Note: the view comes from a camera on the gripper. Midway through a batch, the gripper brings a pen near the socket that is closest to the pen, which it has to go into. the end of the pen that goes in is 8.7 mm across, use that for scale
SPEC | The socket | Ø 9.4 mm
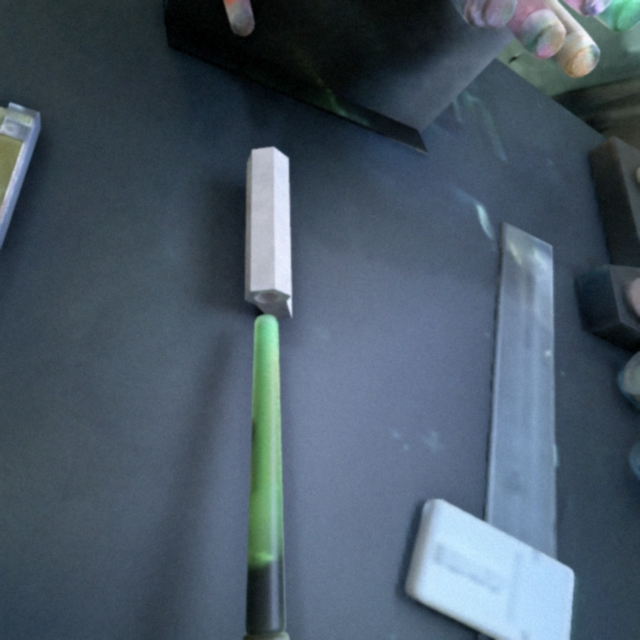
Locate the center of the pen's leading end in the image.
(266, 318)

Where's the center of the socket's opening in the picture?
(268, 298)

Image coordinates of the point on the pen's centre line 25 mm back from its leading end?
(266, 385)

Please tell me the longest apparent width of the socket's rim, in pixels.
27

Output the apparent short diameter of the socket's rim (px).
11

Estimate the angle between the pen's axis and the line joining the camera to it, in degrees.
59.0

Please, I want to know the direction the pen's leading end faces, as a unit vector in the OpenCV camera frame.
[-0.06, -0.86, 0.51]

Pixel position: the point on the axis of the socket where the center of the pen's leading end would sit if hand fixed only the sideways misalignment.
(268, 314)

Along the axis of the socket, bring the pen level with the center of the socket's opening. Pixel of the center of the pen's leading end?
(266, 301)

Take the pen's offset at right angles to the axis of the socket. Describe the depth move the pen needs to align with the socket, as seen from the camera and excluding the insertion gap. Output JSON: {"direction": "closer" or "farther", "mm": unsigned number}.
{"direction": "closer", "mm": 3}

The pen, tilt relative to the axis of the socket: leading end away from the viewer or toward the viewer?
away

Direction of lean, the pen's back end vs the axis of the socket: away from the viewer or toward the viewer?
toward

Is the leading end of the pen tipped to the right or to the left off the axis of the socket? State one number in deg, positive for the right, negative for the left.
0.3

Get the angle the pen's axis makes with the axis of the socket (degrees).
10.1
